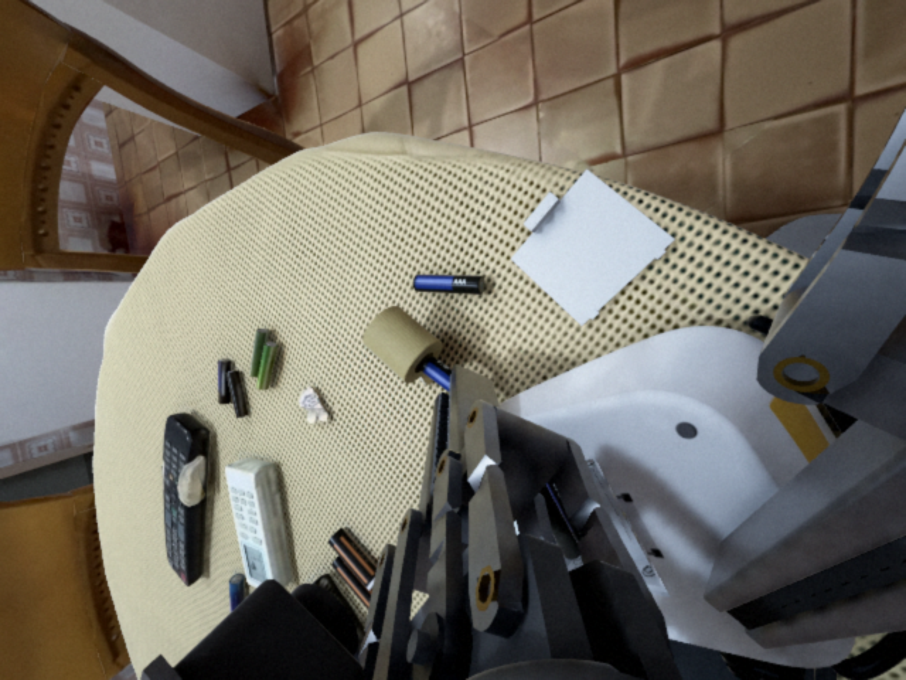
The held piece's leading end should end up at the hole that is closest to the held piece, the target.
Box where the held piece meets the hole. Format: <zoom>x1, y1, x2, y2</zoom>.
<zoom>320, 300, 470, 450</zoom>
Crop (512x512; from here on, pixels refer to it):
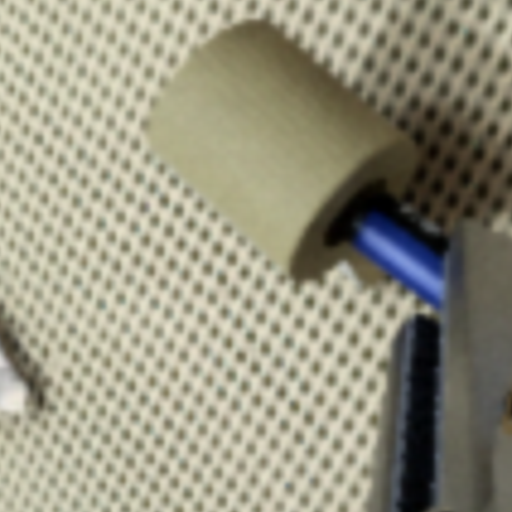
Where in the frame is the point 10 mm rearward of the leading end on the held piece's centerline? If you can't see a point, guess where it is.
(415, 252)
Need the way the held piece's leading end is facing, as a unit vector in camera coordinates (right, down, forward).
[-0.78, -0.54, 0.32]
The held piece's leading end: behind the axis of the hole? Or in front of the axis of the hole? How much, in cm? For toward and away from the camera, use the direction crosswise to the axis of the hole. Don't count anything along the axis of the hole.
Unclear from this view: probably between 0.30 cm in front and 0.80 cm behind. A closer look or another angle would help.
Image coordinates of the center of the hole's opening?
(355, 213)
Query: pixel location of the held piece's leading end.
(366, 216)
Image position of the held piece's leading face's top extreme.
(386, 189)
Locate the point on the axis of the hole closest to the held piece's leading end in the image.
(363, 219)
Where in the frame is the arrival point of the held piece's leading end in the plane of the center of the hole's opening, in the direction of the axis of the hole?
(359, 209)
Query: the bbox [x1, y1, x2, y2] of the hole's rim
[323, 177, 387, 248]
